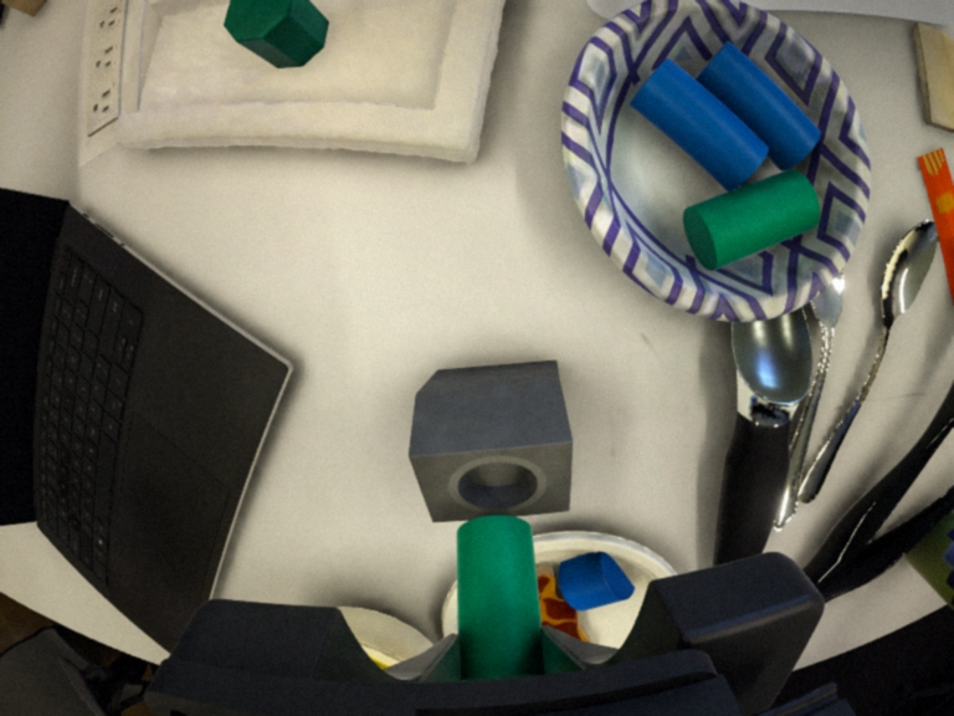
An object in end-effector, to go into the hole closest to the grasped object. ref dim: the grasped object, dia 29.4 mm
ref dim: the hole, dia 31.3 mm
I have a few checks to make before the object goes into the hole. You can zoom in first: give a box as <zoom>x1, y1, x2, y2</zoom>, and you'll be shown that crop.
<zoom>380, 376, 720, 716</zoom>
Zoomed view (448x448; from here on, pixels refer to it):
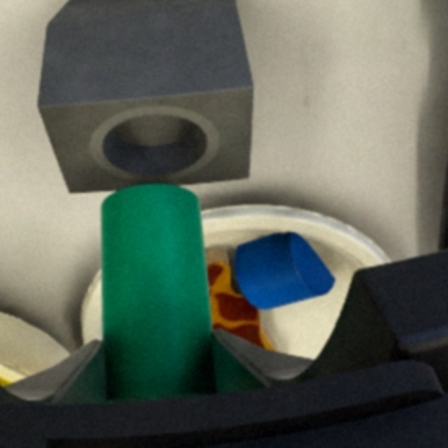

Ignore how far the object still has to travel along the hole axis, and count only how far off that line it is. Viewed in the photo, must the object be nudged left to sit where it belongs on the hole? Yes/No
No

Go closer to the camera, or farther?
Closer.

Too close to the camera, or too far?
Too far.

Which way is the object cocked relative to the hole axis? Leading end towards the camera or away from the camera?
towards

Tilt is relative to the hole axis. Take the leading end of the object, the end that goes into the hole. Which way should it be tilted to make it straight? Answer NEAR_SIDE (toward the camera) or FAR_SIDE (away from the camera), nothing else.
FAR_SIDE

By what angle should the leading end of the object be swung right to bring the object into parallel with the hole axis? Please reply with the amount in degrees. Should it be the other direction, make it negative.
+0.9
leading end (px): (150, 205)
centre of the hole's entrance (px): (154, 146)
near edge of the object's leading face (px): (149, 183)
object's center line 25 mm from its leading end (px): (154, 284)
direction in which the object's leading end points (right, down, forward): [-0.03, -0.69, 0.73]
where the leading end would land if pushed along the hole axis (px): (148, 167)
